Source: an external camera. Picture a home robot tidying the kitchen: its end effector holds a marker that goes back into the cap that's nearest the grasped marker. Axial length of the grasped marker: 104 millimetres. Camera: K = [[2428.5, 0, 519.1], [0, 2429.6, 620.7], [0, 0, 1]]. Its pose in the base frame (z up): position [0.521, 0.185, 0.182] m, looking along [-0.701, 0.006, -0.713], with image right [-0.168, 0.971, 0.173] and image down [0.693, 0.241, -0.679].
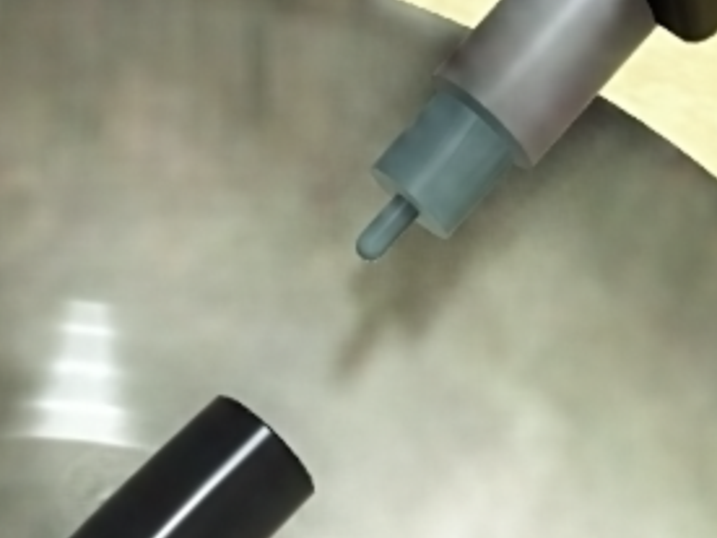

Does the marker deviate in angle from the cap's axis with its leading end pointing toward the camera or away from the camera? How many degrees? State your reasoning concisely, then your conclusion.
Leading end at (360, 257)
30 mm back along its center line: (576, 14)
If it were straight, that would be at (580, 41)
The difference has a component of 20.6 px toward the camera
At about 4.39 px/mm, that's 20.6 / 4.39 = 4.7 mm
Its back end leans asin(4.7 / 30) = 9° that way, so its leading end points away from the camera
Answer: Away, 9 deg
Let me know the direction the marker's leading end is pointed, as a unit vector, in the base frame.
[0.67, -0.46, -0.58]
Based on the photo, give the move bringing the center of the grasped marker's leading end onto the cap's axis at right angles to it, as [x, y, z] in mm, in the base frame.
[2.3, 5.3, -1.8]
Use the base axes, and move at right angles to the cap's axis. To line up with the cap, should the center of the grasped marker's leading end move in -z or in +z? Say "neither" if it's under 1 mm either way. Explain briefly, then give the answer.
Move down in the image ≈ 5.9 mm, along [0.27, 0.85, -0.46]
Move away from the camera ≈ -1.2 mm, along [-0.59, -0.23, -0.77]
z: 5.9 × -0.46 + -1.2 × -0.77 = -1.8 mm
Answer: -z
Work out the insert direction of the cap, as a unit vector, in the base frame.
[0.76, -0.48, -0.44]
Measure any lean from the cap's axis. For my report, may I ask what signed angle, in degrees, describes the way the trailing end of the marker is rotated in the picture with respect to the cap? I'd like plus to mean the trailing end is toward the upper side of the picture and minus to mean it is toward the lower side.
+4°
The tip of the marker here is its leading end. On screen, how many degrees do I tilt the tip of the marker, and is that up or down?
4°, up
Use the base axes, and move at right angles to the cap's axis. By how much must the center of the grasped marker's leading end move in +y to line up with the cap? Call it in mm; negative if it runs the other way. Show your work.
Move down in the image ≈ 5.9 mm, along [0.27, 0.85, -0.46]
Move away from the camera ≈ -1.2 mm, along [-0.59, -0.23, -0.77]
y: 5.9 × 0.85 + -1.2 × -0.23 = 5.3 mm
Answer: 5.3
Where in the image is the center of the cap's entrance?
(267, 443)
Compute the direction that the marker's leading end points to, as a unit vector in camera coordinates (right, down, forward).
[-0.66, 0.75, -0.06]
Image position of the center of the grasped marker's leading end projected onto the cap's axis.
(409, 302)
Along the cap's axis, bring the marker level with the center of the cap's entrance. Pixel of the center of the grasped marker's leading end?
(217, 397)
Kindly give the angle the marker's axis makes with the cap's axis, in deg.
10 deg
